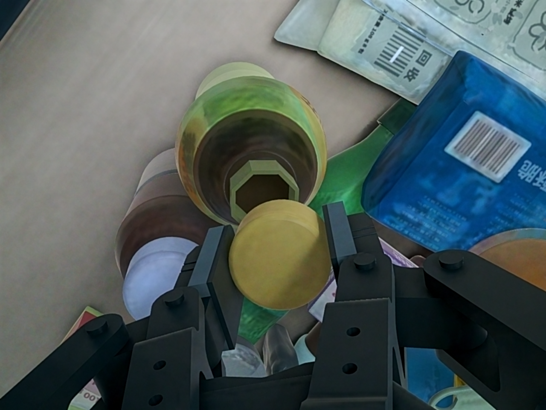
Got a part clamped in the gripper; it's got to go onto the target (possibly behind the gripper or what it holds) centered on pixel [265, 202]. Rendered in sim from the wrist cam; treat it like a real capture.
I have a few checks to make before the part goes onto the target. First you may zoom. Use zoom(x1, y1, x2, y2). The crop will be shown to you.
zoom(170, 110, 350, 290)
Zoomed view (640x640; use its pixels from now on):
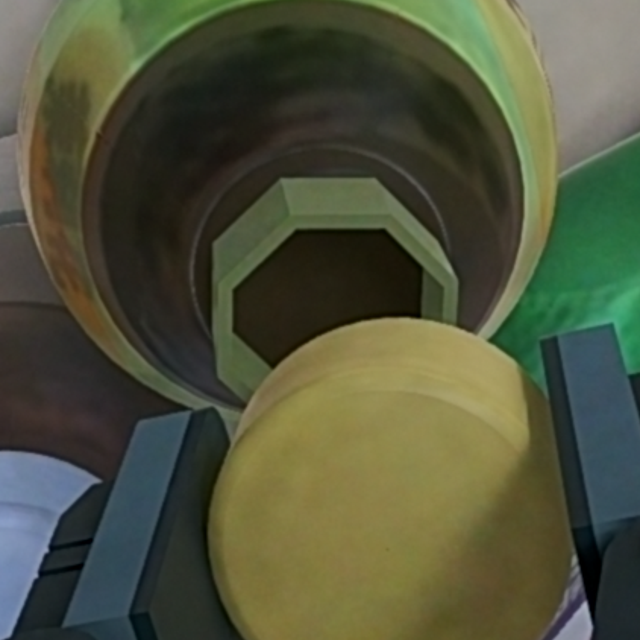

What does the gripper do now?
Tilt the part's back end 9 deg right and 9 deg farther from the camera, pivoting on its leading end. Move the part 1.6 mm left and 7.7 mm closer to the camera. Then guide it straight on.

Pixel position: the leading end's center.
(401, 479)

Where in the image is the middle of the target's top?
(337, 329)

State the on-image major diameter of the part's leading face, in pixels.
342

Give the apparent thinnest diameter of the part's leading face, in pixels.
321

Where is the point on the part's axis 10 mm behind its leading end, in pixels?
(394, 519)

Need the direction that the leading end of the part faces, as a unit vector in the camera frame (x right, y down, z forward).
[0.08, -0.26, 0.96]

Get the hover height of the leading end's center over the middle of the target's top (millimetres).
20.5

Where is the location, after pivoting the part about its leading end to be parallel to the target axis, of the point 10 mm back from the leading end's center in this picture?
(417, 530)

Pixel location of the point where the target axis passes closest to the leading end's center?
(361, 410)

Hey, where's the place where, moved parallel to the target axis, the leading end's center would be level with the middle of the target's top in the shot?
(373, 392)
